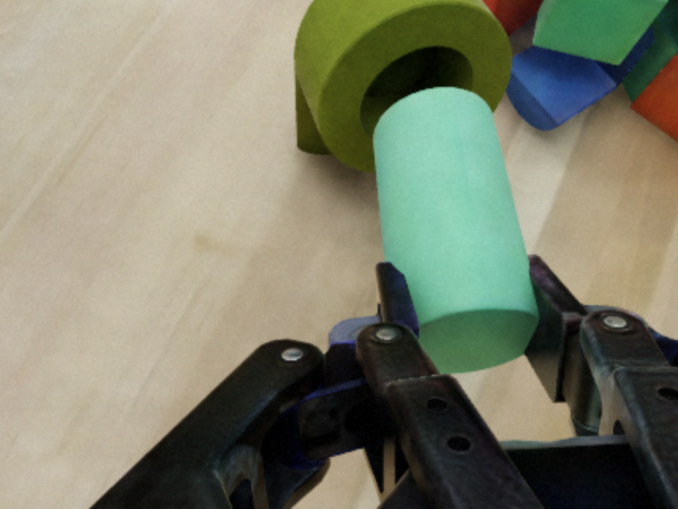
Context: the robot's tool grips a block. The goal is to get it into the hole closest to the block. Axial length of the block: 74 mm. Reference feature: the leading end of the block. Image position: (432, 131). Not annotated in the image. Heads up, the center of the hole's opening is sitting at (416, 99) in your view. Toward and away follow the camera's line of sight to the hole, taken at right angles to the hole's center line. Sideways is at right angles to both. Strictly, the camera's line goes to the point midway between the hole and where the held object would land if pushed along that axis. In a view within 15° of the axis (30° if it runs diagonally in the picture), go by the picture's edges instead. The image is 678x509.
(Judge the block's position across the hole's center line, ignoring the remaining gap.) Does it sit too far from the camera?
No.
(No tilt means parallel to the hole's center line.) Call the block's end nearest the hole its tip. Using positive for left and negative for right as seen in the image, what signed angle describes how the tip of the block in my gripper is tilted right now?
-13.8°
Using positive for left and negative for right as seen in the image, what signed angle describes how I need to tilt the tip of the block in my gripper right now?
13.8°
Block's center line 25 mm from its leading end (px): (442, 193)
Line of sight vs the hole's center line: 45.0°
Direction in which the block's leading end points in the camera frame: [-0.04, -0.84, 0.55]
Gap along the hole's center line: 19 mm
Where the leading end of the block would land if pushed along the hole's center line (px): (411, 94)
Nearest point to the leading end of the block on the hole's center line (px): (437, 136)
